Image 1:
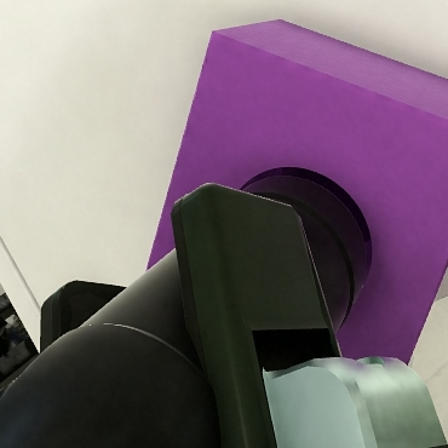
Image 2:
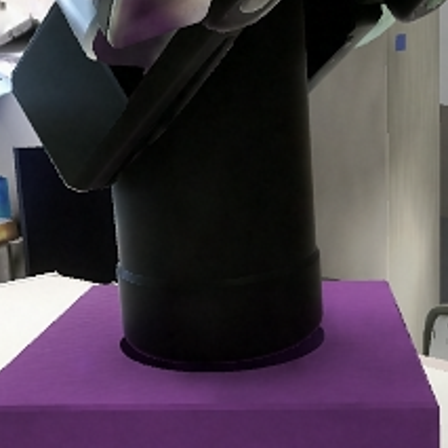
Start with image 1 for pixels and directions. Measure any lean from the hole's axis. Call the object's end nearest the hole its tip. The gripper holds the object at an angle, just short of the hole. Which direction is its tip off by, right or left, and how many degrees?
Right, 2 degrees
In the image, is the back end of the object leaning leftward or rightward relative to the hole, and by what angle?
Leftward, 2°
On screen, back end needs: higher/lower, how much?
Higher, 2°
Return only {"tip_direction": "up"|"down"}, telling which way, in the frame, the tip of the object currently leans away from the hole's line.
{"tip_direction": "up"}
